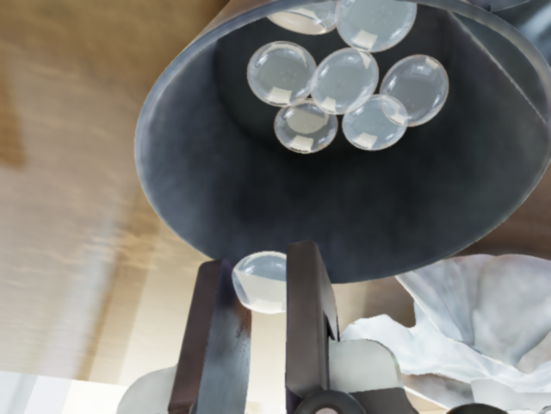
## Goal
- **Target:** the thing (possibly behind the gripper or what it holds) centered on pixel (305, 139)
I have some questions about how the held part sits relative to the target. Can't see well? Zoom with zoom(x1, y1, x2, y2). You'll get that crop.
zoom(140, 90, 400, 350)
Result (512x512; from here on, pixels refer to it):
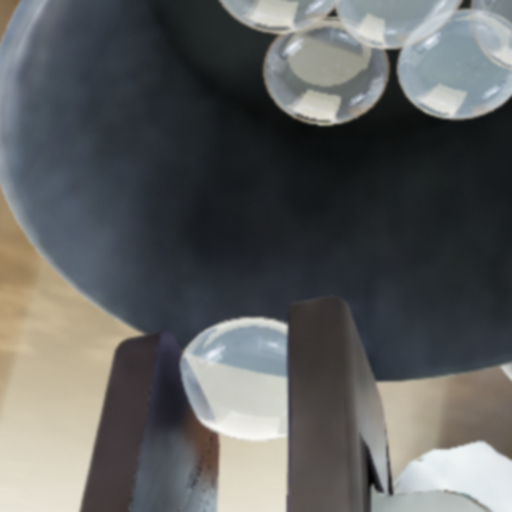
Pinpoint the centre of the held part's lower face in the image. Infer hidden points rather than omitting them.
[255, 359]
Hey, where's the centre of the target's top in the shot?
[325, 97]
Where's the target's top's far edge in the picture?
[323, 125]
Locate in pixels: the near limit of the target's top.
[327, 67]
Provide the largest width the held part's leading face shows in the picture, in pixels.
141
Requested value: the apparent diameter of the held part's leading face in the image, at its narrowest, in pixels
96
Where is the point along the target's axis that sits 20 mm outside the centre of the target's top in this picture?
[324, 198]
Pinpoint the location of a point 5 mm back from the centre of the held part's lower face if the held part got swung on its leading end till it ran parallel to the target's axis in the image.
[253, 394]
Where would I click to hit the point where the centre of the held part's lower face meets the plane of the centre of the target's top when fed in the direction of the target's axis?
[270, 131]
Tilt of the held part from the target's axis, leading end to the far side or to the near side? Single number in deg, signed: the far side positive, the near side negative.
12
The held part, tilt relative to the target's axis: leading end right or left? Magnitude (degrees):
1° left
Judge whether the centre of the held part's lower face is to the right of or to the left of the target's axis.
left
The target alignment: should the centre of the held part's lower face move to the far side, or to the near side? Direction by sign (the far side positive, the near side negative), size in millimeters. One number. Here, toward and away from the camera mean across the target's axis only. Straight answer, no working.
-7.5
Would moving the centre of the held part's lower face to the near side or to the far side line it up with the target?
near side
